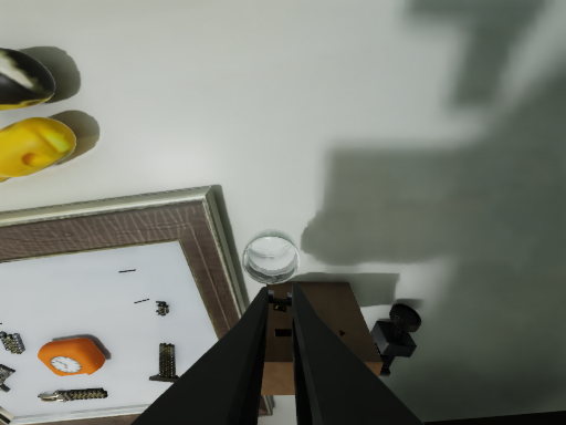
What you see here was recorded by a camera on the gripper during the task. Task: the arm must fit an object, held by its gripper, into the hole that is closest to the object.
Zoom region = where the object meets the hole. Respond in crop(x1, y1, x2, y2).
crop(230, 250, 350, 370)
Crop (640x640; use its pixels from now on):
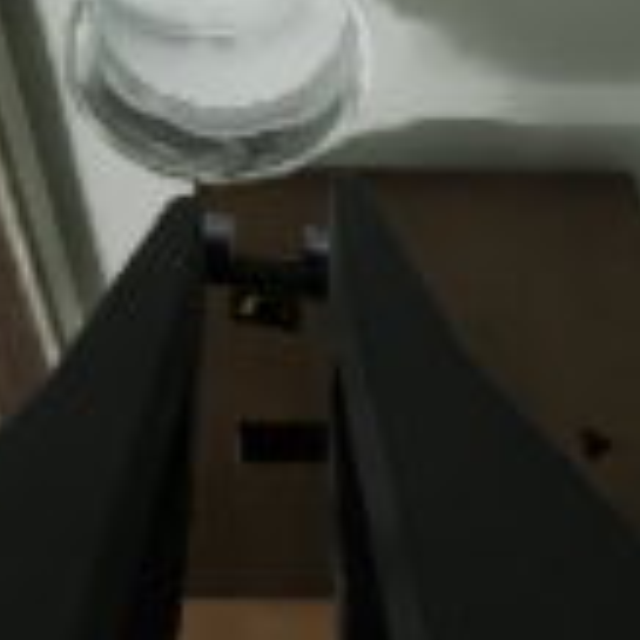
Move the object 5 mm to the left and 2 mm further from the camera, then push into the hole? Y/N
No. That move goes the wrong way. Turn the object 10 deg anticlockwise, as seen from its rear end. Move the object 5 mm to the right and 2 mm further from the camera. Then slide it straight in.
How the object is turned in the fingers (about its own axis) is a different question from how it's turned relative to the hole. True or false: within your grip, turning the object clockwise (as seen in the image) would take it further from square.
True
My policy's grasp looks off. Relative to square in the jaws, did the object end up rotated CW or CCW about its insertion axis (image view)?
CW
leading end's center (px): [266, 323]
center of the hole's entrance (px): [309, 442]
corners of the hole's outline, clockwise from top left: [238, 422], [377, 422], [381, 464], [237, 463]
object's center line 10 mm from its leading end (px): [266, 246]
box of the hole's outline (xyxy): [237, 422, 381, 464]
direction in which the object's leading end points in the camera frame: [-0.01, 0.92, 0.40]
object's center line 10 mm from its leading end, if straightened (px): [267, 247]
